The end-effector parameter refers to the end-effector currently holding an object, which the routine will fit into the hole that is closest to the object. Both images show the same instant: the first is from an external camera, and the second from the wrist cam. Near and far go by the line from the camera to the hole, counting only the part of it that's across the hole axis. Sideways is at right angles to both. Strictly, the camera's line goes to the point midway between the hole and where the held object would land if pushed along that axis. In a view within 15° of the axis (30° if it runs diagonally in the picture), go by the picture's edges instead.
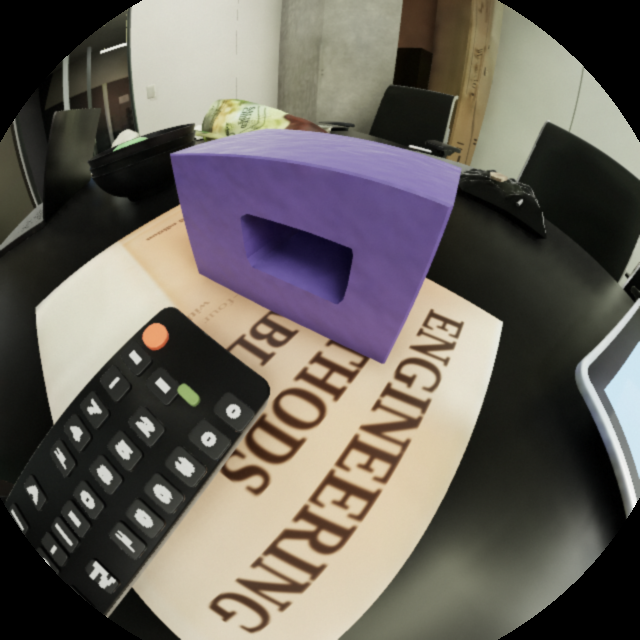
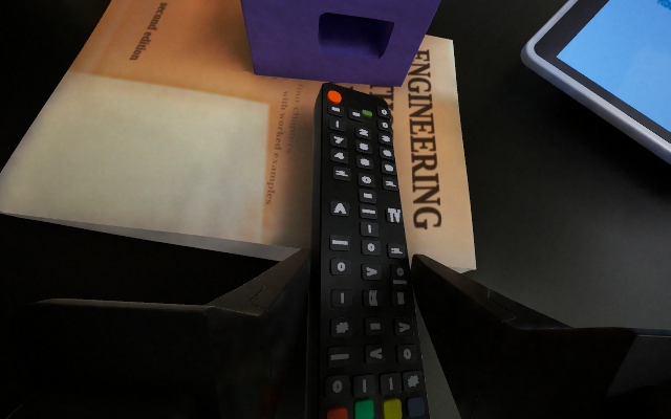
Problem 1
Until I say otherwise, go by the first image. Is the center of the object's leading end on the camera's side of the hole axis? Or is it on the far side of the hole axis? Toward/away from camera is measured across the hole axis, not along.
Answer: far side

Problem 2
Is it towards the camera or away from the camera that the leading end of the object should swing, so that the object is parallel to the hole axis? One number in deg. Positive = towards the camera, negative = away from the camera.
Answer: -1

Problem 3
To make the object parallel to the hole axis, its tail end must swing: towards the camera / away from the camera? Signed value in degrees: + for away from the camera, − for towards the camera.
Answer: -1
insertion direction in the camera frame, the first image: [0.50, -0.64, 0.59]
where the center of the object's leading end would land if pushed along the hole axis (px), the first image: (287, 287)

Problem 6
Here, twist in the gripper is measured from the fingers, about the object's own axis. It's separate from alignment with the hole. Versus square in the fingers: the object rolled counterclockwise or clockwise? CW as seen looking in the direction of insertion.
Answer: clockwise
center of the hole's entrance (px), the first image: (289, 257)
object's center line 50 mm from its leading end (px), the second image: (353, 181)
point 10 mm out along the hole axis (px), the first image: (270, 274)
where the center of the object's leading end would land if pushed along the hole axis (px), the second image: (347, 59)

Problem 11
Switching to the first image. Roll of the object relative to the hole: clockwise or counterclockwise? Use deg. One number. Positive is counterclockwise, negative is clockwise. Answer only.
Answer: -13

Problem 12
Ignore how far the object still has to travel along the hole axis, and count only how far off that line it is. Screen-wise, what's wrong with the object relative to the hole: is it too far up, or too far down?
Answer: It's too far down on the screen.

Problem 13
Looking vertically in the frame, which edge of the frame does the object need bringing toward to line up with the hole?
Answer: The top edge
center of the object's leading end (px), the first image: (220, 354)
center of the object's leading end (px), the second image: (349, 101)

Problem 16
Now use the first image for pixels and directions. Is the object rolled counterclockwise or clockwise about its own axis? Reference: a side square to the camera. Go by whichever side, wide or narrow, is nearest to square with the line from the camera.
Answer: counterclockwise
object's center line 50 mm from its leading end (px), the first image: (111, 483)
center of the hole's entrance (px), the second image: (354, 37)
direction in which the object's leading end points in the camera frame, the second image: [-0.02, -0.94, 0.35]
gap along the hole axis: 33.6 mm
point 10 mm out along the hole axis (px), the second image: (355, 50)

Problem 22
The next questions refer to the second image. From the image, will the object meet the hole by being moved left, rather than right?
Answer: No

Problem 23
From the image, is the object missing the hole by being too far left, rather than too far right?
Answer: Yes
